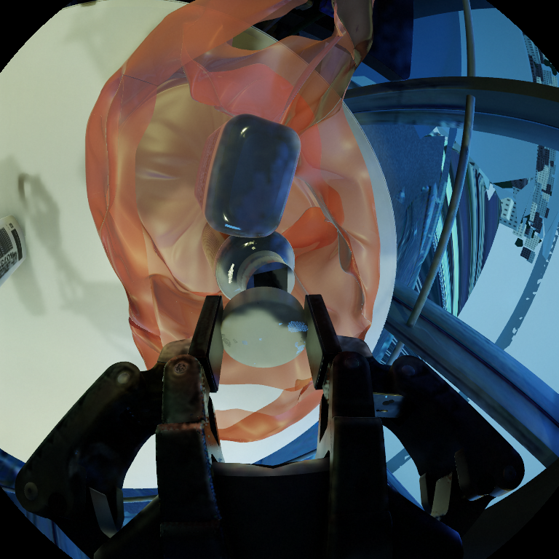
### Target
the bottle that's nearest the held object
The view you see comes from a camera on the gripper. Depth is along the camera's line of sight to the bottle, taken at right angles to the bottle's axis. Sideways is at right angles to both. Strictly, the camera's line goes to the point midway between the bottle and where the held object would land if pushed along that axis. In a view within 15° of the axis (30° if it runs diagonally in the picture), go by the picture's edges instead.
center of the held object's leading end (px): (263, 322)
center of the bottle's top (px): (271, 286)
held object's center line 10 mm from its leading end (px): (264, 337)
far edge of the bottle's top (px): (282, 302)
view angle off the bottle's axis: 39°
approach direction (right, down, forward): [-0.43, -0.46, 0.78]
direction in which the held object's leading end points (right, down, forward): [-0.08, -0.47, 0.88]
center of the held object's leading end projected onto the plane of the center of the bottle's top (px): (244, 292)

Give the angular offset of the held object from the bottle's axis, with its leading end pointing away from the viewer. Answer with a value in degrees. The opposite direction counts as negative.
+12

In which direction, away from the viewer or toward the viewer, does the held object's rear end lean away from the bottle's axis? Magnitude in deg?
toward, 12°

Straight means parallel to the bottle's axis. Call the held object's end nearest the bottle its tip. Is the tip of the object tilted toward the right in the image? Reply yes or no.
yes

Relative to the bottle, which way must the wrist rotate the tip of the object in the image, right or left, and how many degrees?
Left, 17 degrees

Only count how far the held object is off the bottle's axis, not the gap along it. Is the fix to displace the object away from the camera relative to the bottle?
Yes

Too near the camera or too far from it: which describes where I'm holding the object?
Too near the camera.
